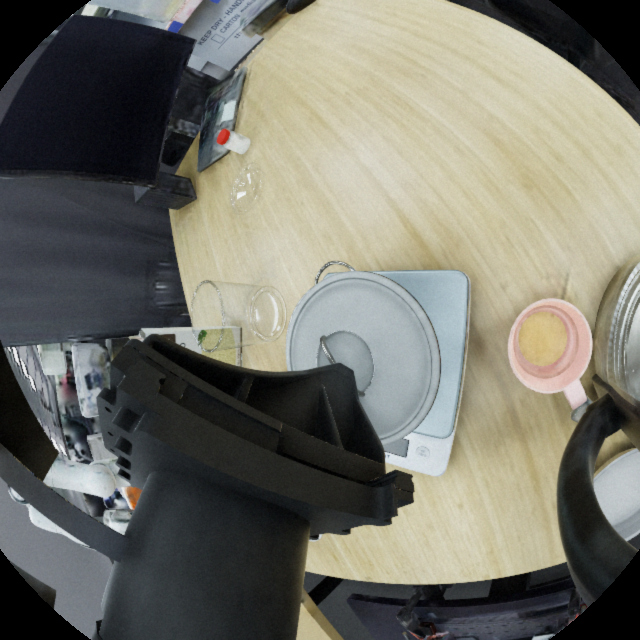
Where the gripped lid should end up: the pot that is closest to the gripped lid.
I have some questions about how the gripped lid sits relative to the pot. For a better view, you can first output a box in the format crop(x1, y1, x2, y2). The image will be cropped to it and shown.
crop(240, 200, 550, 510)
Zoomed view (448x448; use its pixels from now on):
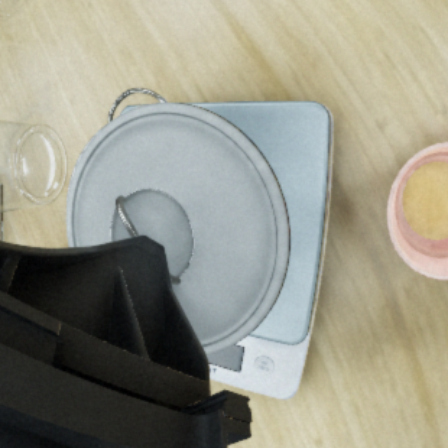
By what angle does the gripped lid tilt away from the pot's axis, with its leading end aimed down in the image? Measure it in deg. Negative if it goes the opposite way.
1
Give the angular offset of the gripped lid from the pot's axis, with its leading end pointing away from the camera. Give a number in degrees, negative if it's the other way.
-1
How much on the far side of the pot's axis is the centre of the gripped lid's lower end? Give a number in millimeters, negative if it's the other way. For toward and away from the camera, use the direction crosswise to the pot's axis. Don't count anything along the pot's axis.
-19
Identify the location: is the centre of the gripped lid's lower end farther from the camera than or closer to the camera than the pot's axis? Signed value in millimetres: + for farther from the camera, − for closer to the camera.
-19
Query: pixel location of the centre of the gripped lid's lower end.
(163, 234)
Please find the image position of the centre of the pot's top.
(146, 224)
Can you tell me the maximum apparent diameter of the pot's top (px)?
225 px
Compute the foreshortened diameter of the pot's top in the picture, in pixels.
188 px
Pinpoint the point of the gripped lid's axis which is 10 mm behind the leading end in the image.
(151, 237)
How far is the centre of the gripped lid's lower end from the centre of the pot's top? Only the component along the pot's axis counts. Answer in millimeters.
16 mm
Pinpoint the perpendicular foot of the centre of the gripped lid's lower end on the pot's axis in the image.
(127, 228)
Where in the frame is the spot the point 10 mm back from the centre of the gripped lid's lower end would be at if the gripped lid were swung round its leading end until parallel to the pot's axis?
(151, 238)
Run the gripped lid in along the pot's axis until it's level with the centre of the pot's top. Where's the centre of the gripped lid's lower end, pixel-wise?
(180, 228)
